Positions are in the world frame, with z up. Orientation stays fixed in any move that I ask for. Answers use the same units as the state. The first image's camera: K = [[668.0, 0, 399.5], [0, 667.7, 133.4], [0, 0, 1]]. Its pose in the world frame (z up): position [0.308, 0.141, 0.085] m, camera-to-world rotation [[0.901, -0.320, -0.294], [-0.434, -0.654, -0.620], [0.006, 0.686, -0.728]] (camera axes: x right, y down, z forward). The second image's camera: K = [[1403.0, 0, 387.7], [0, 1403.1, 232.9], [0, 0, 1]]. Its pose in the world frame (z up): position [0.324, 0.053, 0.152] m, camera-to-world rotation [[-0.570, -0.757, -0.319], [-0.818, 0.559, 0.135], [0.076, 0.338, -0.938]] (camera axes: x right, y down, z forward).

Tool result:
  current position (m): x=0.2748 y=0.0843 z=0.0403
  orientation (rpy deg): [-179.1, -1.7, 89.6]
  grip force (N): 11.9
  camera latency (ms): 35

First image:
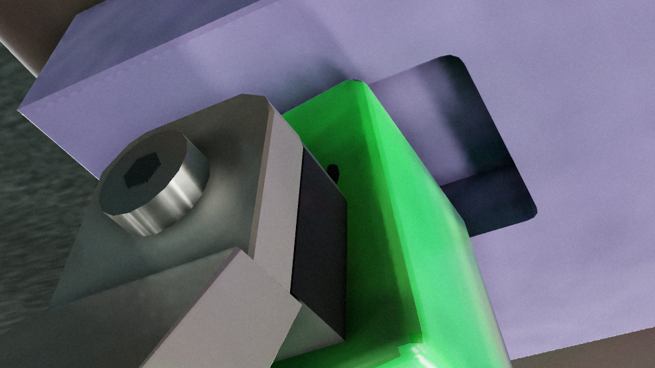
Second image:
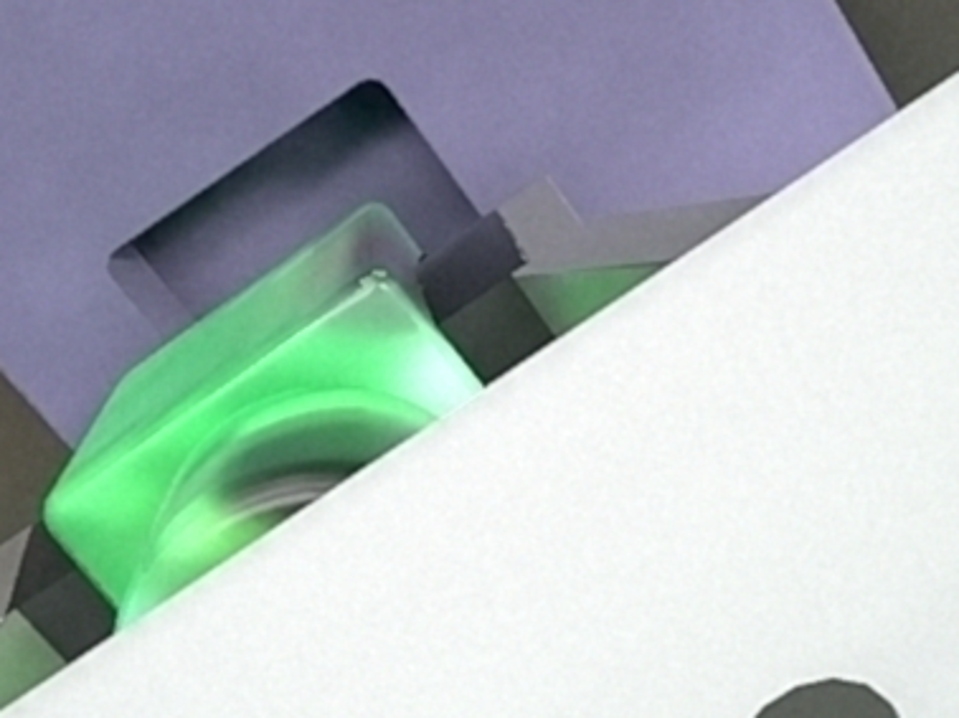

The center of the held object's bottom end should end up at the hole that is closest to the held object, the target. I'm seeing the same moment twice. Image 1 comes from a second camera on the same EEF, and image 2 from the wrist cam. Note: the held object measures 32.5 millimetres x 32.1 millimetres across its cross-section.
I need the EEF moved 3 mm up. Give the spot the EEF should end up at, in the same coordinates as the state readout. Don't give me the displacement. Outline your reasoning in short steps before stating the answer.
Now at x=0.2748 y=0.0843 z=0.0403
Move by x=0.0000 y=0.0000 z=0.0030
x: 0.2748 + 0.0000 = 0.2748
y: 0.0843 + 0.0000 = 0.0843
z: 0.0403 + 0.0030 = 0.0433
Answer: x=0.2748 y=0.0843 z=0.0433
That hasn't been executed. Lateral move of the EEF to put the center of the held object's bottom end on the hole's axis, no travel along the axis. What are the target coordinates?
x=0.2836 y=0.0787 z=0.0403
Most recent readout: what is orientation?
[-179.1, -1.7, 89.6]
